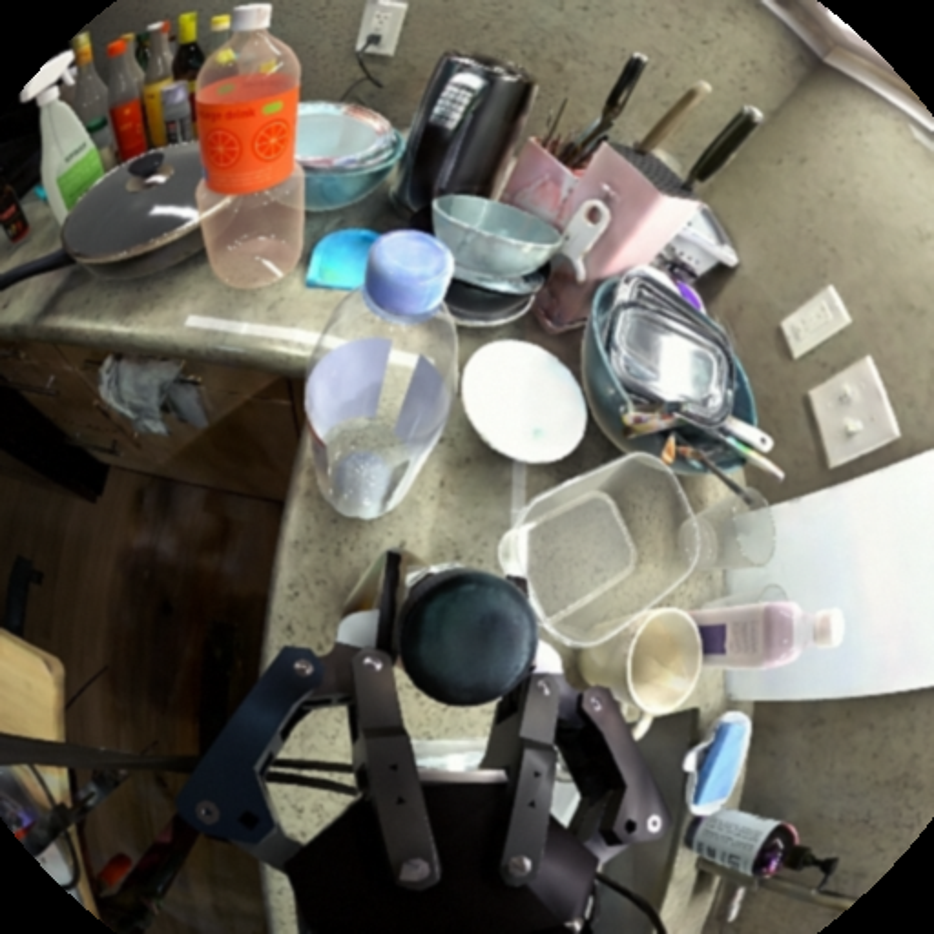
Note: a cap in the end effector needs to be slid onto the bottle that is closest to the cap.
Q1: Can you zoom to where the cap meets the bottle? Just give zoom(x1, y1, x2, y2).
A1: zoom(340, 550, 560, 770)
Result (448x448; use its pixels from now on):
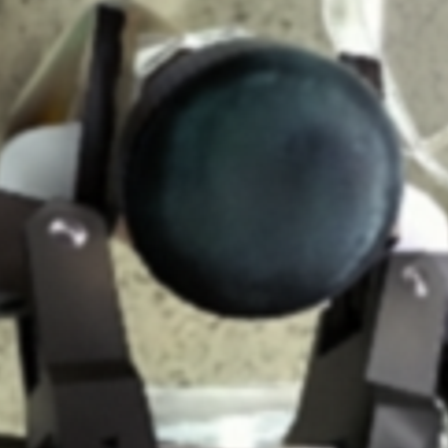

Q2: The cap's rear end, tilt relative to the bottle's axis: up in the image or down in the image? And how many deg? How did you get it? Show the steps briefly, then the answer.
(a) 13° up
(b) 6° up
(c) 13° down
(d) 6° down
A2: Leading end at (247, 165)
10 mm back along its center line: (264, 184)
If it were straight, that would be at (267, 169)
The difference has a component of 15.3 px down in the image
At about 6.86 px/mm, that's 15.3 / 6.86 = 2.2 mm
Its rear end leans asin(2.2 / 10) = 13° that way, so its leading end points up in the image
Answer: c
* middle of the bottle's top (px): (226, 131)
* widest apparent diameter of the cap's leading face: 262 px
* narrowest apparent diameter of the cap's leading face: 243 px
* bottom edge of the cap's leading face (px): (225, 285)
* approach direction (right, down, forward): [-0.30, 0.33, 0.90]
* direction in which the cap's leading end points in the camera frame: [-0.24, 0.12, 0.96]
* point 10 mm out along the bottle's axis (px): (243, 132)

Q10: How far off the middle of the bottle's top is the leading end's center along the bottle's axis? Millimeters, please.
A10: Hard to tell when looking along the axis: probably 2 to 17 mm. A side view would help.
